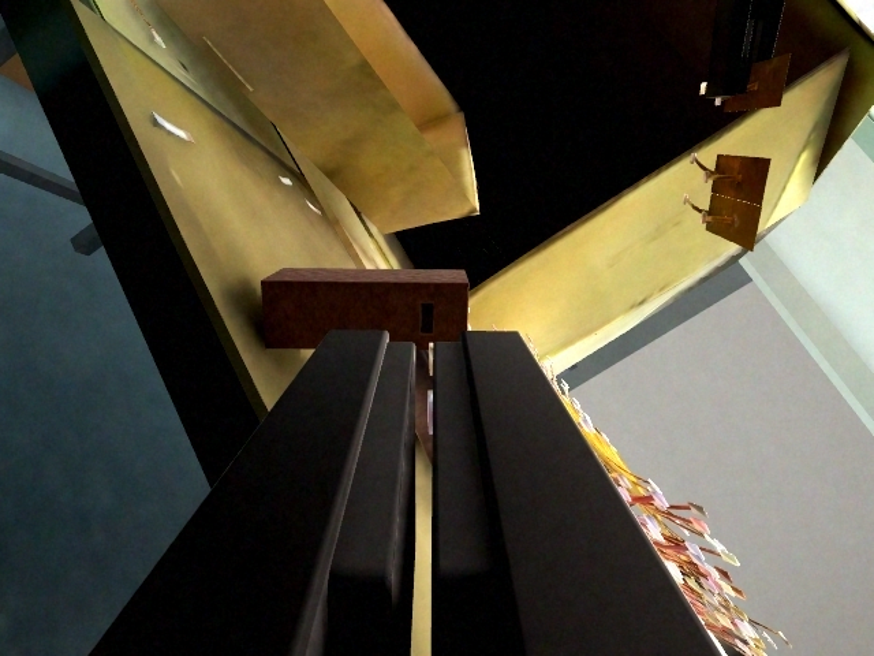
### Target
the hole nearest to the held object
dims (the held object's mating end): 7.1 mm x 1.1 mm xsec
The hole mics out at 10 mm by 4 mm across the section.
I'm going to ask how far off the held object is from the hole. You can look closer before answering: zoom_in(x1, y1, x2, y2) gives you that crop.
zoom_in(370, 290, 510, 430)
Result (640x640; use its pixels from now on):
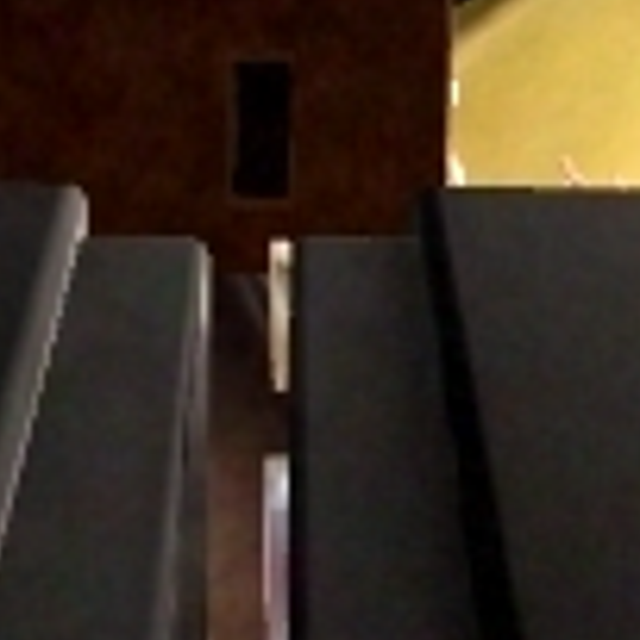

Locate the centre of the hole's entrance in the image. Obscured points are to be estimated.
(260, 129)

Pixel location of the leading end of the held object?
(280, 297)

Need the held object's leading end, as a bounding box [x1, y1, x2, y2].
[272, 239, 289, 354]

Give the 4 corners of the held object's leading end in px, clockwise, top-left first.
(272, 239), (289, 239), (289, 354), (272, 354)

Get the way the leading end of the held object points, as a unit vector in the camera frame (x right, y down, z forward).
[-0.02, -0.25, 0.97]

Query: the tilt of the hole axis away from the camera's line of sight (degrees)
14

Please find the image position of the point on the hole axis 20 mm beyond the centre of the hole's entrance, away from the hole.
(255, 203)

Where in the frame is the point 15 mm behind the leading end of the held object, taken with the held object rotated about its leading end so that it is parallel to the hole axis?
(278, 383)

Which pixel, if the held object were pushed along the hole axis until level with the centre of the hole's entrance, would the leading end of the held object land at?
(285, 151)
